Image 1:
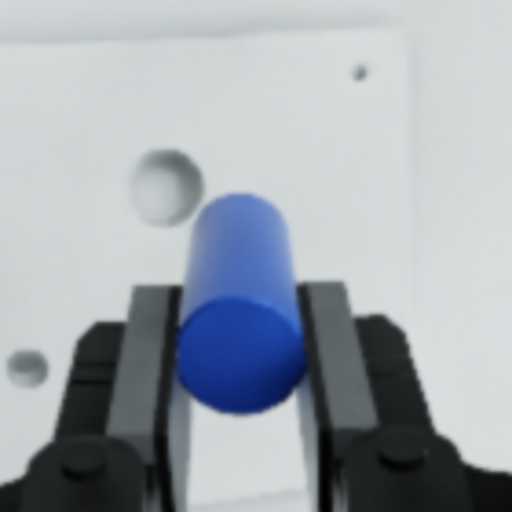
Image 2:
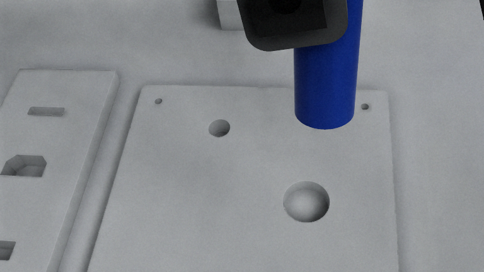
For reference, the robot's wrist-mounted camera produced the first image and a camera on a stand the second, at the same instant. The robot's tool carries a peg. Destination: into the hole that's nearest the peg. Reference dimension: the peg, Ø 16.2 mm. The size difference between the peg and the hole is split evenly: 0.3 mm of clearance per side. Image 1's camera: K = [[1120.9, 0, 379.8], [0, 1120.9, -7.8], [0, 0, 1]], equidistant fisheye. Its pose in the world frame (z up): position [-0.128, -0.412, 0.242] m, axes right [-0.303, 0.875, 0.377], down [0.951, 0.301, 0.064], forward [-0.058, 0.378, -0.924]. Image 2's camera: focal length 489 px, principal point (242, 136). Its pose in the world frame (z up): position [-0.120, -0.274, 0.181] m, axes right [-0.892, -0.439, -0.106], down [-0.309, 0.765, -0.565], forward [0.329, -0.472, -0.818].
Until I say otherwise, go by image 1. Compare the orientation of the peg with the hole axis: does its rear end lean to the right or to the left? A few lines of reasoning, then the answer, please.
Leading end at (240, 239)
30 mm back along its center line: (240, 304)
If it were straight, that would be at (297, 297)
The difference has a component of 55.4 px to the left
At about 7.01 px/mm, that's 55.4 / 7.01 = 7.9 mm
Its rear end leans asin(7.9 / 30) = 15° that way, so its leading end points to the right
Final answer: left
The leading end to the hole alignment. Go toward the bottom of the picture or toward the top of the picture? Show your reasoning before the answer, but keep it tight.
Leading end at (240, 239), hole at (163, 189)
Gap along the axis ≈ 57.0 mm
Pushed straight in, it lands at (169, 166)
Its miss has a component of 22.6 px toward the top of the picture
Scale that way ≈ 4.61 px/mm
Offset = 22.6 / 4.61 = 4.9 mm
Final answer: down
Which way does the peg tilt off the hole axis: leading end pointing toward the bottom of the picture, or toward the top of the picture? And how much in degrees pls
up, 1 deg
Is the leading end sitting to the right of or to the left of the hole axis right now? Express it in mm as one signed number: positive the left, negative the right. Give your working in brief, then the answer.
Leading end at (240, 239), hole at (163, 189)
Gap along the axis ≈ 57.0 mm
Pushed straight in, it lands at (169, 166)
Its miss has a component of 6.3 px to the right
Scale that way ≈ 4.64 px/mm
Offset = 6.3 / 4.64 = 1.4 mm
Final answer: -1.4
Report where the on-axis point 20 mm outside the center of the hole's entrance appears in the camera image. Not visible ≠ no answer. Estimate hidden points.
(184, 213)
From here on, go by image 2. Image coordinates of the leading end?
(324, 112)
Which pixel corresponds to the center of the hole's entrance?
(306, 200)
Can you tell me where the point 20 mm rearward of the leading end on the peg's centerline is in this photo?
(326, 48)
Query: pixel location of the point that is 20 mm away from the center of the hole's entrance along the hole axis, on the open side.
(306, 174)
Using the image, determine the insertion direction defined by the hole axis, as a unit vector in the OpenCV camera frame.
[0.11, 0.57, 0.82]
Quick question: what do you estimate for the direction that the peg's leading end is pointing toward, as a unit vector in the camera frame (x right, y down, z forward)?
[0.08, 0.76, 0.64]
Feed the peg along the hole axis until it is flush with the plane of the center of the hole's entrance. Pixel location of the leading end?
(319, 205)
